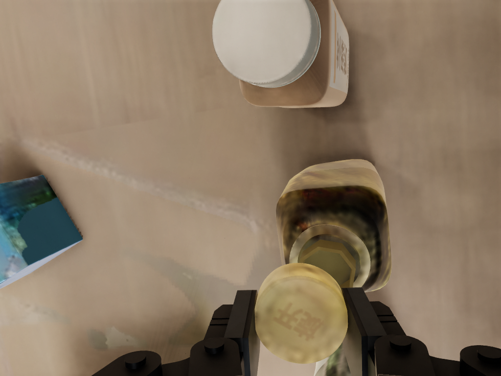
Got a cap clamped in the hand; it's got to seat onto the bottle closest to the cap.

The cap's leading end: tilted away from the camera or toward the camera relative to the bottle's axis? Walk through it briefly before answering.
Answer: If it were straight, the cap would be seen about 26° from end-on
It's seen about 19° from end-on
Its tail end leans 26 - 19 = 7° toward the camera, so its leading end points away from the camera
Final answer: Away
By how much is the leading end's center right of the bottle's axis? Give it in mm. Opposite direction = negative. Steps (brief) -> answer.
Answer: Leading end at (299, 303), bottle at (325, 274)
Gap along the axis ≈ 34.9 mm
Pushed straight on, it lands at (310, 268)
Its miss has a component of 16.6 px left
Scale that way ≈ 2.43 px/mm
Offset = 16.6 / 2.43 = 6.8 mm
Final answer: -6.8
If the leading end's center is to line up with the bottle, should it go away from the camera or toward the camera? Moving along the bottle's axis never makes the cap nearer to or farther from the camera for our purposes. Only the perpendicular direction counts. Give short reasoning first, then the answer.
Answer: Leading end at (299, 303), bottle at (325, 274)
Gap along the axis ≈ 34.9 mm
Pushed straight on, it lands at (310, 268)
Its miss has a component of 1.8 px toward the camera
Scale that way ≈ 2.25 px/mm
Offset = 1.8 / 2.25 = 0.8 mm
Final answer: Away
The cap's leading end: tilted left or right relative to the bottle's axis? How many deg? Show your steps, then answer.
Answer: Leading end at (299, 303)
10 mm back along its center line: (301, 314)
If it were straight, that would be at (296, 317)
The difference has a component of 4.8 px right
At about 3.15 px/mm, that's 4.8 / 3.15 = 1.5 mm
Its tail end leans asin(1.5 / 10) = 9° that way, so its leading end points left
Final answer: Left, 9 deg
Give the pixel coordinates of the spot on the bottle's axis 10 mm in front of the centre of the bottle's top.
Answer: (324, 283)
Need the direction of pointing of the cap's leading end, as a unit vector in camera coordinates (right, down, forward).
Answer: [0.06, -0.07, 1.00]
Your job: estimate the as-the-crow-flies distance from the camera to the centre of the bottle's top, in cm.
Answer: 18.9 cm
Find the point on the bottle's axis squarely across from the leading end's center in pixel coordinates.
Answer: (319, 311)
